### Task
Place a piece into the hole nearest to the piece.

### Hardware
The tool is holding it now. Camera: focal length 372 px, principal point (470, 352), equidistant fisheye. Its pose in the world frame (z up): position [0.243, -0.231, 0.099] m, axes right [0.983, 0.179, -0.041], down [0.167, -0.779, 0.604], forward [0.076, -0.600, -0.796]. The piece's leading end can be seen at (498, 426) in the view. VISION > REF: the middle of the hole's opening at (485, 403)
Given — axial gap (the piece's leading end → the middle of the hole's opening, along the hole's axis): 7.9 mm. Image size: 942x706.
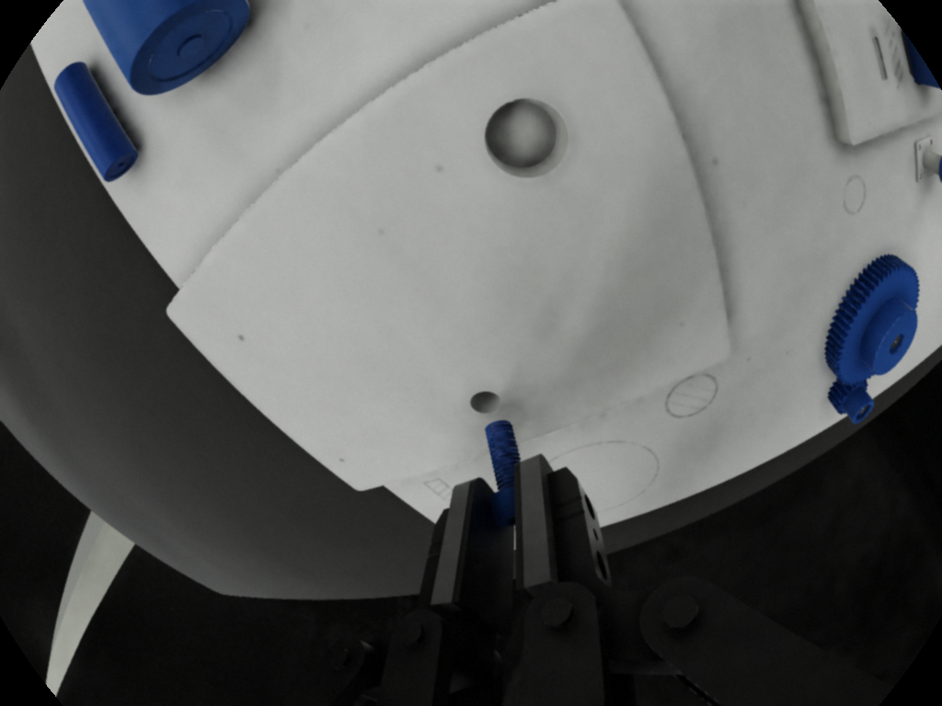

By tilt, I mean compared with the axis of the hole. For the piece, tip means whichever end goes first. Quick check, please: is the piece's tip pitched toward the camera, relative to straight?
Yes
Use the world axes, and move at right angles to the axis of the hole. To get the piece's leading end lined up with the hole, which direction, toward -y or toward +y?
+y
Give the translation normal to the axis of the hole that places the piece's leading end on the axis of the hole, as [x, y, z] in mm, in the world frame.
[-4.0, 1.0, 0.0]
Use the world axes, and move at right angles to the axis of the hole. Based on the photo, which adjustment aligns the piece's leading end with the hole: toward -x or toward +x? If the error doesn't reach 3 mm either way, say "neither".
-x
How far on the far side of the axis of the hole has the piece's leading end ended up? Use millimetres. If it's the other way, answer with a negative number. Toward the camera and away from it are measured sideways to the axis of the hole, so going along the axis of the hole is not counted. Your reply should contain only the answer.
1.9
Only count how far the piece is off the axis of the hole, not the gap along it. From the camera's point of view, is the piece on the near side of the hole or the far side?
The far side.
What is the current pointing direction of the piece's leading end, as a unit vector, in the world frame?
[-0.24, 0.21, -0.95]
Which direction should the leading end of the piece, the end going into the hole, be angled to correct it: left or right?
right
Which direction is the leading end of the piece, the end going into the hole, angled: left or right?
left
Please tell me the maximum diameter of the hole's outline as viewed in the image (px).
30 px
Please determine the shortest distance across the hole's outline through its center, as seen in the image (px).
21 px
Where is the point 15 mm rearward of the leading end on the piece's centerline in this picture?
(509, 475)
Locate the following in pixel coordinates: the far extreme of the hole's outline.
(485, 413)
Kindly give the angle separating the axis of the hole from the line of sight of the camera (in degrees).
44.9 degrees
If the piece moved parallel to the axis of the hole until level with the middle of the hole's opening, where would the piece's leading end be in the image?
(498, 407)
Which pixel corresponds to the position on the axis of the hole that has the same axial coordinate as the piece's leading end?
(485, 422)
